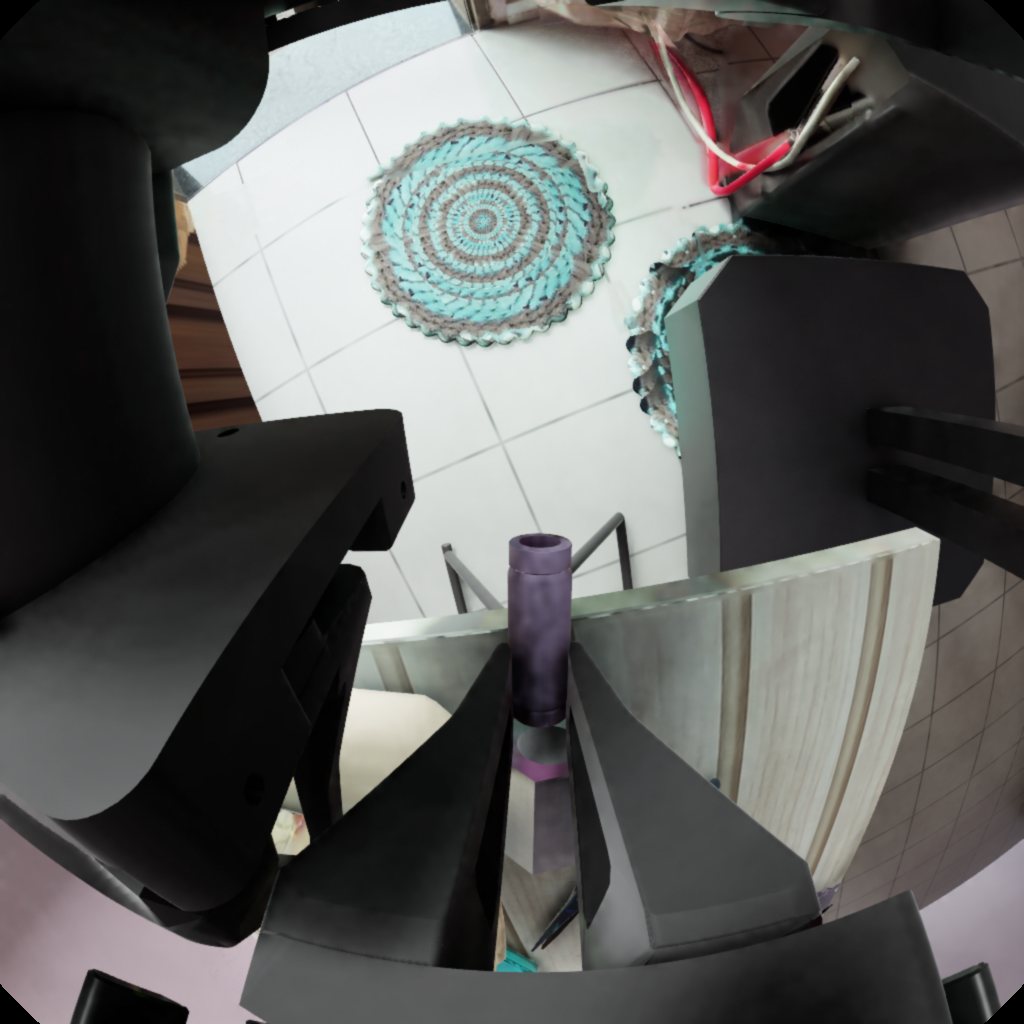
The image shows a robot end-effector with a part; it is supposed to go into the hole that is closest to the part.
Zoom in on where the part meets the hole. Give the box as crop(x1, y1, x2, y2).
crop(350, 510, 720, 880)
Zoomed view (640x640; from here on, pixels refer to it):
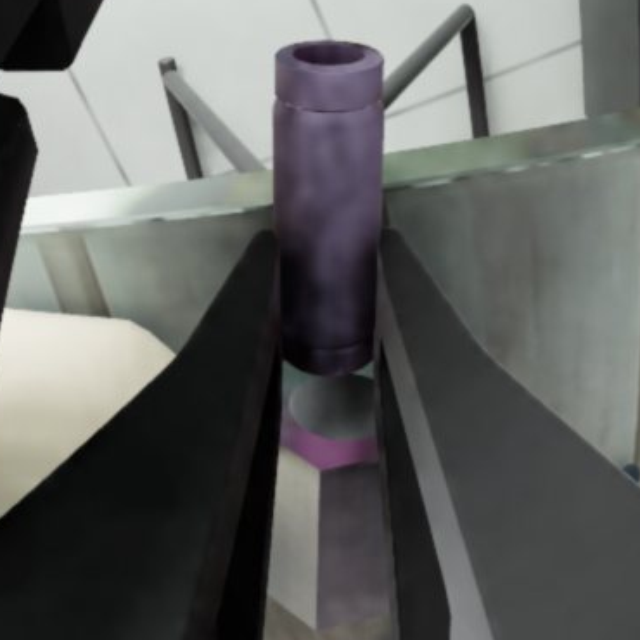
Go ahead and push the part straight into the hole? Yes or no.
No. Shift the part 0.23 cm to the right and 0.49 cm nearer to the camera. Then slide it straight in.
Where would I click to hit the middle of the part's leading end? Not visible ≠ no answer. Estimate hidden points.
(327, 349)
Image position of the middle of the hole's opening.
(342, 404)
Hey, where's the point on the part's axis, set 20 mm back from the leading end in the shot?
(328, 229)
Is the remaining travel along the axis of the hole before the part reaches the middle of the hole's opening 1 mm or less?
No
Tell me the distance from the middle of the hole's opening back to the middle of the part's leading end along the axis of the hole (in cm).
0.61
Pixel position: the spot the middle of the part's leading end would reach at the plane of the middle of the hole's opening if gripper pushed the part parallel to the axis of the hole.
(327, 381)
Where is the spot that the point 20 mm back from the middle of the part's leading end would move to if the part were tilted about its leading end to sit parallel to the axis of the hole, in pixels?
(329, 230)
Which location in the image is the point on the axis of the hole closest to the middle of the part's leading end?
(344, 372)
